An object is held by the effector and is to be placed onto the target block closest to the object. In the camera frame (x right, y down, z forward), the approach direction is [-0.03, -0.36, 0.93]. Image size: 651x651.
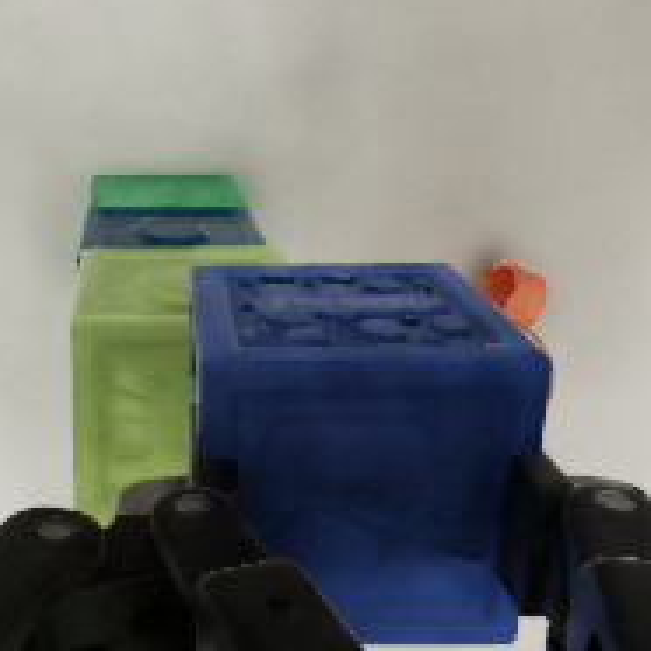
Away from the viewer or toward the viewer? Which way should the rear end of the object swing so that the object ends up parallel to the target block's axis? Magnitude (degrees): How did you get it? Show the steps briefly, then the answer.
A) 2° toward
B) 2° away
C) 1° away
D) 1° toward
Leading end at (315, 379)
50 mm back along its center line: (362, 502)
If it were straight, that would be at (374, 509)
The difference has a component of 9.6 px toward the viewer
At about 5.11 px/mm, that's 9.6 / 5.11 = 1.9 mm
Its rear end leans asin(1.9 / 50) = 2° that way, so its leading end points away from the viewer
Answer: B
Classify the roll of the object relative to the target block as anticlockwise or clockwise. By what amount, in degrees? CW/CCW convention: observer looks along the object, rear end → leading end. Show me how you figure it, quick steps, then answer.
Across its leading end, its midline runs from (190, 380) to (440, 378)
Matched to the target block, that would run from (190, 379) to (440, 380)
So it's rolled about 1° anticlockwise
Answer: anticlockwise, 1°
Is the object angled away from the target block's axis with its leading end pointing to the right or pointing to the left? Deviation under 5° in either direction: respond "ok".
ok
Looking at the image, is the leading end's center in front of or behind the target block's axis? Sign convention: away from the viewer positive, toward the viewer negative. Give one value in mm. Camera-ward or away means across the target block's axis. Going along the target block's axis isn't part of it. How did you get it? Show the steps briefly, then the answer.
Leading end at (315, 379), target block at (193, 429)
Gap along the axis ≈ 3.4 mm
Pushed straight on, it lands at (312, 373)
Its miss has a component of 22.5 px toward the viewer
Scale that way ≈ 4.0 px/mm
Offset = 22.5 / 4.0 = 5.6 mm
Answer: -5.6
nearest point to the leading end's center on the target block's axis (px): (194, 436)
